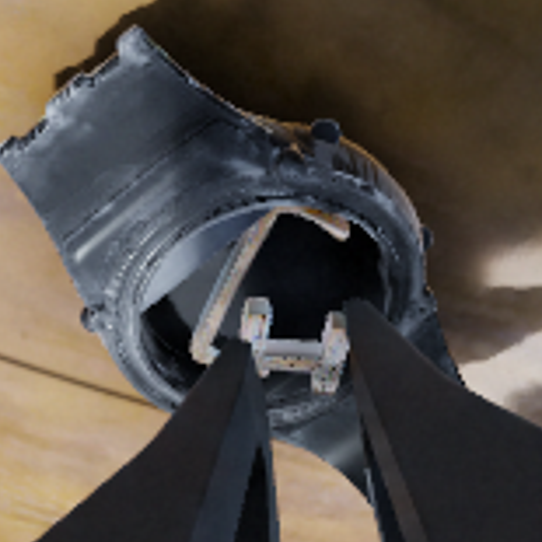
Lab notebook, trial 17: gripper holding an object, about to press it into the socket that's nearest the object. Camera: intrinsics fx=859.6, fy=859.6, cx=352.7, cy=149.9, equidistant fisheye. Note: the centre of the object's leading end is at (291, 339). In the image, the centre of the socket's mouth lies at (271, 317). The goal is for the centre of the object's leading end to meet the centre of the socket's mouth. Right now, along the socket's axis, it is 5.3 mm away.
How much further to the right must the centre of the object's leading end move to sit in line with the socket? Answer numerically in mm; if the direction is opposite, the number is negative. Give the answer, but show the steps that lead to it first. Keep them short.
Leading end at (291, 339), socket at (271, 317)
Gap along the axis ≈ 5.3 mm
Pushed straight in, it lands at (282, 314)
Its miss has a component of 12.1 px to the right
Scale that way ≈ 7.28 px/mm
Offset = 12.1 / 7.28 = 1.7 mm
=> -1.7
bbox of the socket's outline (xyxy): [139, 206, 394, 408]
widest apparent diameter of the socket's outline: 262 px
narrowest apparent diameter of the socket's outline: 195 px
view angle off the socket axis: 42°
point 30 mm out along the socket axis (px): (328, 485)
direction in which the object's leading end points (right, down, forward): [-0.12, -0.50, 0.86]
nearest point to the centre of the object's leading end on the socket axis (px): (279, 342)
